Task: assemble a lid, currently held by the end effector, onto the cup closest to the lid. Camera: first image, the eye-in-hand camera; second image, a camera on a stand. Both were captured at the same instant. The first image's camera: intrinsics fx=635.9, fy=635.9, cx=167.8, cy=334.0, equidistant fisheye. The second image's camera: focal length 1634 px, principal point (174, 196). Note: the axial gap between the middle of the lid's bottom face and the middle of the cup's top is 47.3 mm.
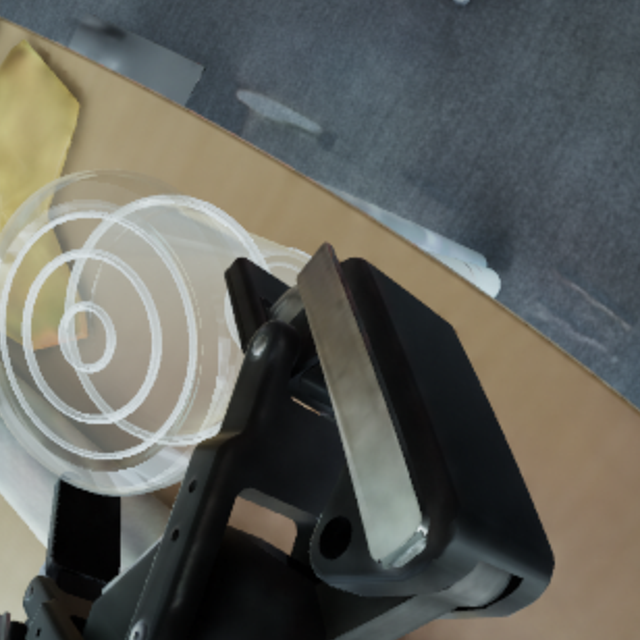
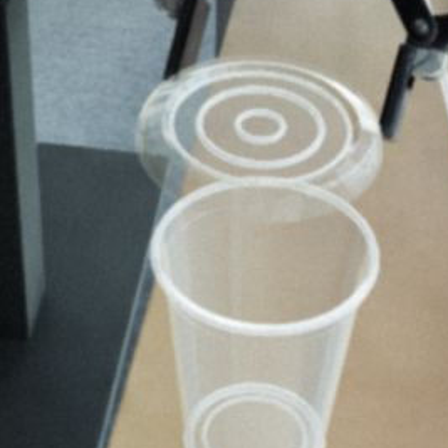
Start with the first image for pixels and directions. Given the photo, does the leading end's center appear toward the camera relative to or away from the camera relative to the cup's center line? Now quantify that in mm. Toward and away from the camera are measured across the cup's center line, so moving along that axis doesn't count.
toward, 11.1 mm

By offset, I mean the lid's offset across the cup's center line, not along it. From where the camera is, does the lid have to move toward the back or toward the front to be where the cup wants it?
back

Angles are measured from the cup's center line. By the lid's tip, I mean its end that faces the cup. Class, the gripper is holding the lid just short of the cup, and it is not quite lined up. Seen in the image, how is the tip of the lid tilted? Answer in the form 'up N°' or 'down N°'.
up 2°

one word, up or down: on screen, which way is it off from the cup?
down

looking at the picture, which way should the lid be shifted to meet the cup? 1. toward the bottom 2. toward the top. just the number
2

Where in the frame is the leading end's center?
(103, 334)

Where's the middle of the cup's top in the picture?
(158, 321)

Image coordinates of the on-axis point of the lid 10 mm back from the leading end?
(81, 337)

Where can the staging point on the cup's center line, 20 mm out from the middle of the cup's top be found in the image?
(126, 325)

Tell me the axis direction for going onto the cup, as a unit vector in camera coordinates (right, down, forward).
[0.53, -0.08, 0.84]

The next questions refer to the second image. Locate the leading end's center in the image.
(258, 142)

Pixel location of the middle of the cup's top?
(264, 248)

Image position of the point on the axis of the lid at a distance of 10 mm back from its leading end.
(260, 122)

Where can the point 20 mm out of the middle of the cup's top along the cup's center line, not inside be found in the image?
(266, 212)

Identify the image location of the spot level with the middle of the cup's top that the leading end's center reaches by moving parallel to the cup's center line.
(254, 231)

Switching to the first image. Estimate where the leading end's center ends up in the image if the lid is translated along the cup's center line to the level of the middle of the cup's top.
(185, 323)

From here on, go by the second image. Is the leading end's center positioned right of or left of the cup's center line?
left

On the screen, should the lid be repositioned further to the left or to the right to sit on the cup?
It should be repositioned further to the right.
